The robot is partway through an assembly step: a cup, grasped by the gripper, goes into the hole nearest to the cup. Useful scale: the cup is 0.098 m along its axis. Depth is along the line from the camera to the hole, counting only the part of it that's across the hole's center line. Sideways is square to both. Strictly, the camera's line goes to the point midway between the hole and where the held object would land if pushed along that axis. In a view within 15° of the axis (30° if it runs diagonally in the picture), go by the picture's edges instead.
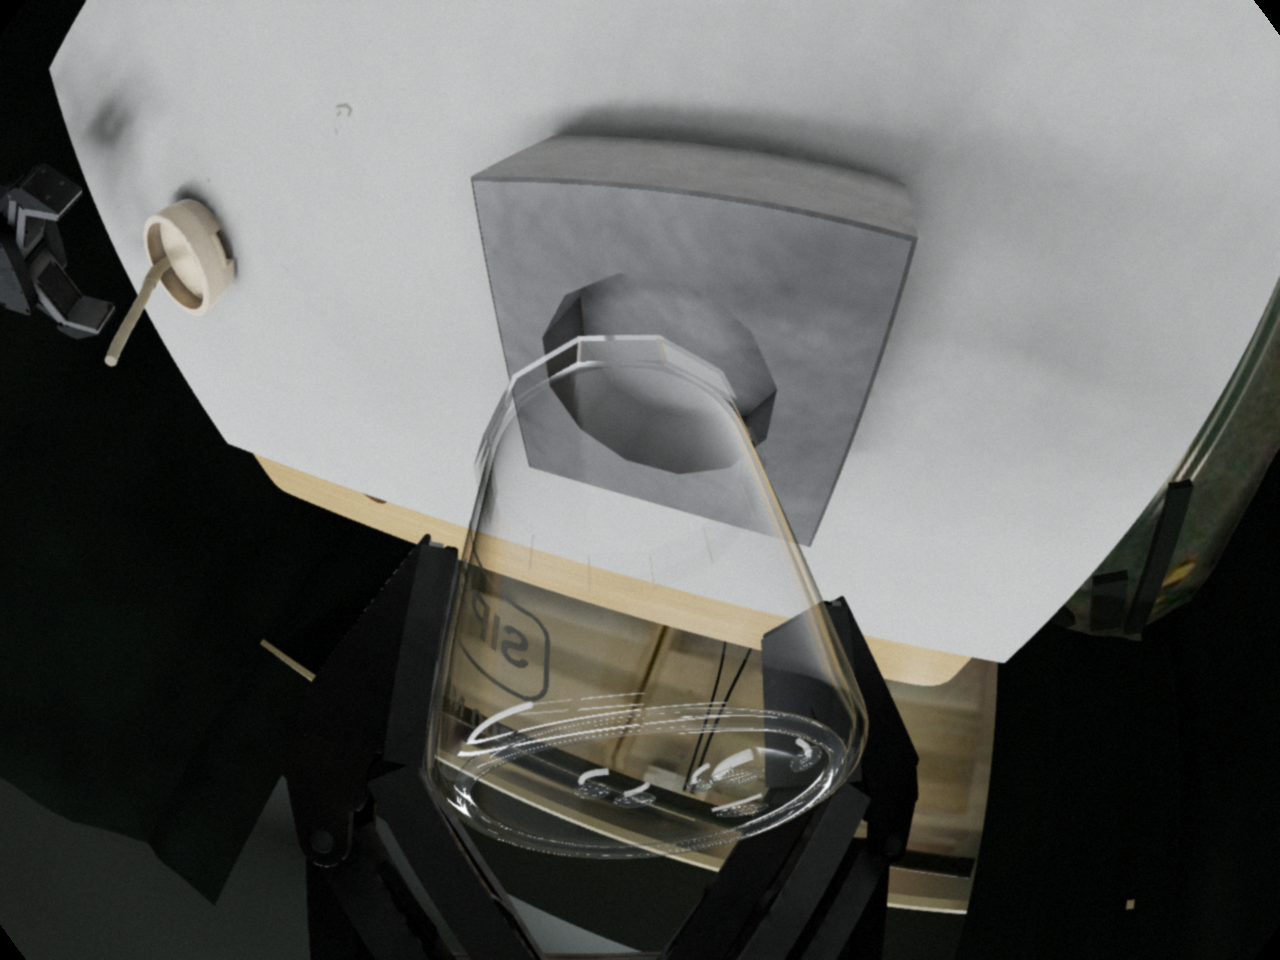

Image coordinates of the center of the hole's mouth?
(652, 385)

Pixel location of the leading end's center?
(618, 459)

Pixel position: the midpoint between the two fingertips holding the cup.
(638, 568)

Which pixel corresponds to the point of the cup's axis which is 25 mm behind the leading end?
(623, 516)

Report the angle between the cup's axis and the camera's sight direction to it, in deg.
34°

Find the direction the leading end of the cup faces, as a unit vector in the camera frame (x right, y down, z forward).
[-0.08, -0.59, 0.81]

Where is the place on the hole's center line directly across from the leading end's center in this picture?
(618, 447)

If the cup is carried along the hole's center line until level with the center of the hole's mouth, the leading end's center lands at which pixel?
(652, 398)

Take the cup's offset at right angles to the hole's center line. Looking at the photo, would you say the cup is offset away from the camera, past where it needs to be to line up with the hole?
Yes

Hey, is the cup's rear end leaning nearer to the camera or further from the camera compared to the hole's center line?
Nearer

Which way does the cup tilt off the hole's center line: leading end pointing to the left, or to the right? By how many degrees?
Left, 18°

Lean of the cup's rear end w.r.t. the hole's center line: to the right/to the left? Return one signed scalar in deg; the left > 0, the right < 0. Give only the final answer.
-18
